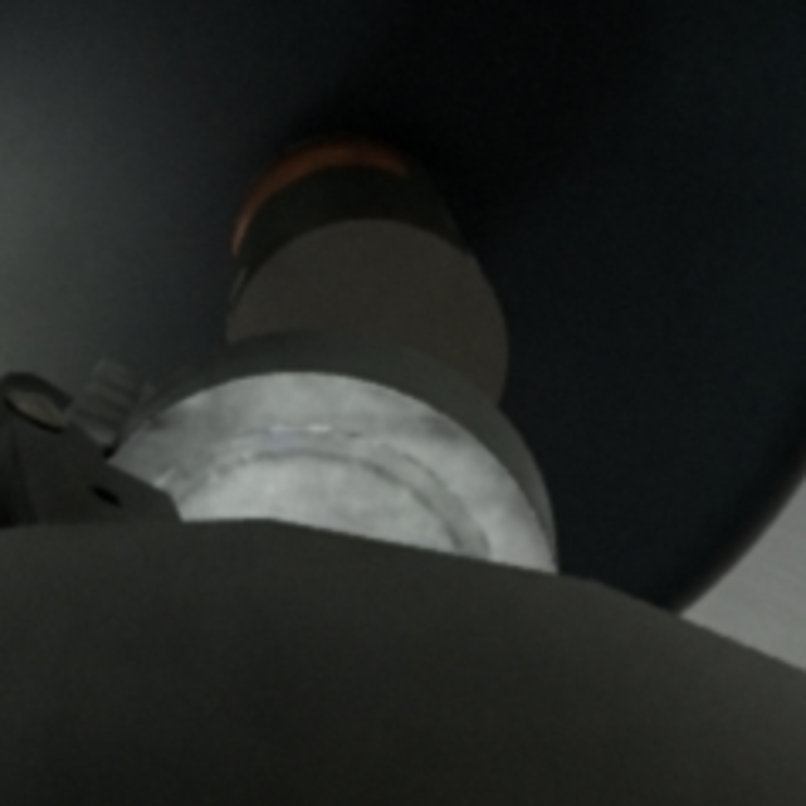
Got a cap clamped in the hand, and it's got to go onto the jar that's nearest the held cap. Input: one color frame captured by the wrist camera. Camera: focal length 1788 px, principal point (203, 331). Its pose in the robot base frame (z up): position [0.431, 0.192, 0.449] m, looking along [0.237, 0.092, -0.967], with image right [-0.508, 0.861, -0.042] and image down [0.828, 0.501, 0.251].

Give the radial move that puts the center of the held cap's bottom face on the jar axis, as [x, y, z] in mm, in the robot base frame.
[4.2, 12.9, 0.0]
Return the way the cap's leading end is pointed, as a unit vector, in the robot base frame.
[-0.09, 0.08, -0.99]
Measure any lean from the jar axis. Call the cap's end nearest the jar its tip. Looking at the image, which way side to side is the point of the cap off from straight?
Right
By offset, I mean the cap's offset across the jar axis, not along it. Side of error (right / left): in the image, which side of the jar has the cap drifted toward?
Left
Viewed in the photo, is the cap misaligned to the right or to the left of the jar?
Left
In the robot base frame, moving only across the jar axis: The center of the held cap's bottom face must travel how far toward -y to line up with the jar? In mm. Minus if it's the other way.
-12.9
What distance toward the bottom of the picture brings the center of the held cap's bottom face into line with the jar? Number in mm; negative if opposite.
10.1
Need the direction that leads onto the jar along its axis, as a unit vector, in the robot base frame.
[0.00, 0.00, -1.00]
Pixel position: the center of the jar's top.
(366, 358)
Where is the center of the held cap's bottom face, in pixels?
(319, 550)
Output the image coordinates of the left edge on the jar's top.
(224, 356)
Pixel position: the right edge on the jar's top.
(509, 359)
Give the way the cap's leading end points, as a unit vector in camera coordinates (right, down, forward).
[0.15, -0.28, 0.95]
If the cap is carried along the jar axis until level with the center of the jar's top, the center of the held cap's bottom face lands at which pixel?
(304, 288)
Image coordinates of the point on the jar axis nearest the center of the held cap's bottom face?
(418, 659)
